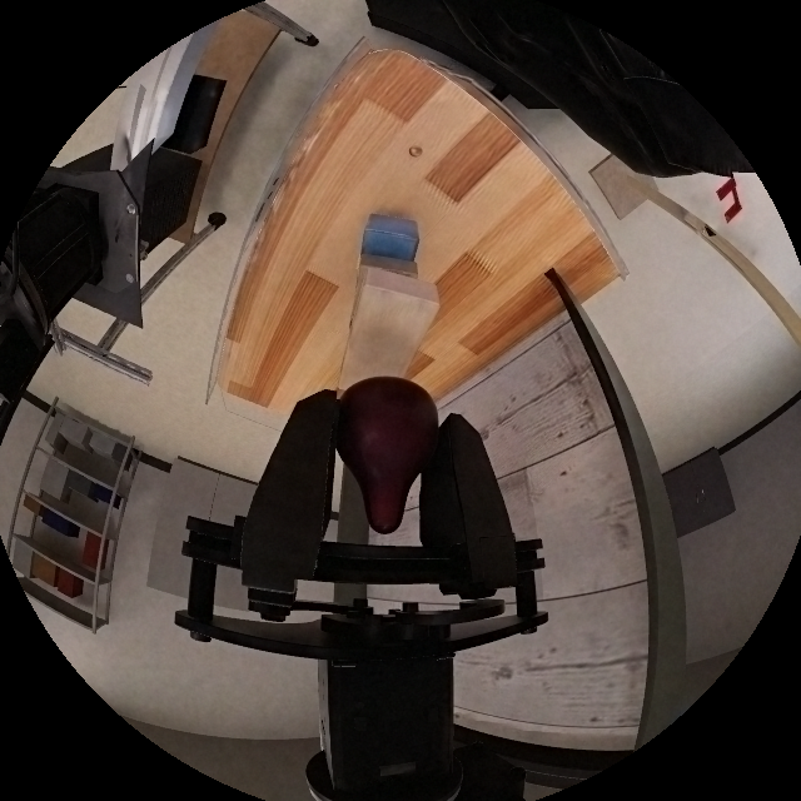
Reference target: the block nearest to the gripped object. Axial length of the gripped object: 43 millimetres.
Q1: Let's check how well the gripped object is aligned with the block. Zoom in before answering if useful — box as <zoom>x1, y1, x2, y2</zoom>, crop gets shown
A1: <zoom>210, 120, 660, 570</zoom>
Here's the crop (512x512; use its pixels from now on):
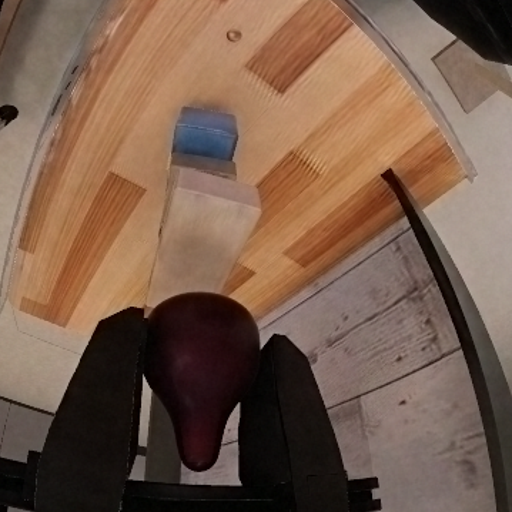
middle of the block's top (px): [194, 266]
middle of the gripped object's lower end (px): [200, 316]
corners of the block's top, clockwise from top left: [174, 188], [264, 212], [208, 319], [144, 307]
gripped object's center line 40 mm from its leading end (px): [198, 457]
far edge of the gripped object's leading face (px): [199, 339]
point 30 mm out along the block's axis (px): [190, 336]
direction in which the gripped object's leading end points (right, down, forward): [-0.01, -0.83, 0.56]
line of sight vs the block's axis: 46°
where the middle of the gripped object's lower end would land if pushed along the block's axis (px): [204, 246]
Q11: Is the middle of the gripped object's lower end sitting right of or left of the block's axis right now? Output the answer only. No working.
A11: right
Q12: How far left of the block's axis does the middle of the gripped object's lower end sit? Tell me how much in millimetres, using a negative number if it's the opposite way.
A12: -3.0
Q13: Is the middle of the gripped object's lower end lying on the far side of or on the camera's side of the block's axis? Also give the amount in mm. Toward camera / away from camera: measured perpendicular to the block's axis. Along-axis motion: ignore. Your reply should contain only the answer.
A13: camera's side, 10.2 mm
